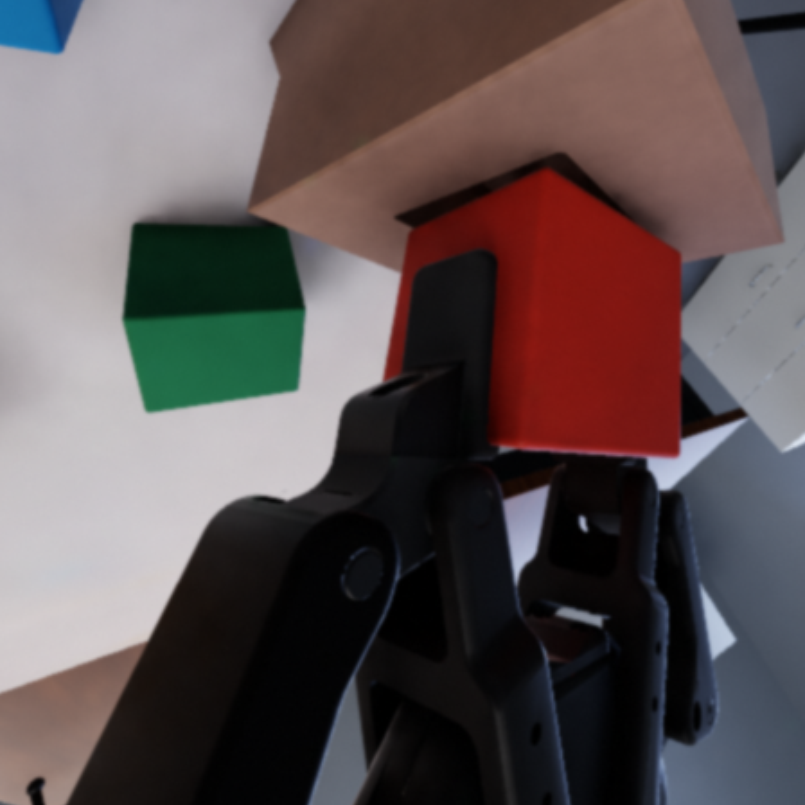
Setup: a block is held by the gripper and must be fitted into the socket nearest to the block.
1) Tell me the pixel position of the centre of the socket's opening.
(530, 232)
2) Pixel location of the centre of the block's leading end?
(543, 239)
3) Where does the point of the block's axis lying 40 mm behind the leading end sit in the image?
(528, 400)
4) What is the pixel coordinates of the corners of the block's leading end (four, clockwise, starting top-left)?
(407, 229), (547, 161), (683, 251), (541, 282)
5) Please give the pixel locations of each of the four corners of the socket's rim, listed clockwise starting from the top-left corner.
(391, 217), (562, 150), (658, 246), (512, 278)
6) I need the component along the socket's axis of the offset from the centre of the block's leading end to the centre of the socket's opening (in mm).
3.9 mm
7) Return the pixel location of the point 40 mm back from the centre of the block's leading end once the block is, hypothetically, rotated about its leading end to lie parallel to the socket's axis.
(538, 401)
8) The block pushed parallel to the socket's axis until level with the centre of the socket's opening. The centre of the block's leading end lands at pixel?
(543, 226)
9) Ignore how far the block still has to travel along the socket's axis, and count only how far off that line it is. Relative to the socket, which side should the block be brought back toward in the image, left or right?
Left
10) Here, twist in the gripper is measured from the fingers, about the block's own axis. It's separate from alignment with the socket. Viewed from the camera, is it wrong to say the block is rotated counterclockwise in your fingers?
No
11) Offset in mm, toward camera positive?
3.7 mm
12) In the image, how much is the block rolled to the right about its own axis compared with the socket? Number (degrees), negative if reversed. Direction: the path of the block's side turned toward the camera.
-10
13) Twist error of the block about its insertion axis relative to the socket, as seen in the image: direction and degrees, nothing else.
counterclockwise 10°
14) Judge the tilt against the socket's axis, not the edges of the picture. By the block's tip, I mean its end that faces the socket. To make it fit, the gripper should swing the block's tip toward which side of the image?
Left
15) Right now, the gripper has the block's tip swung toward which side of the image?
Right
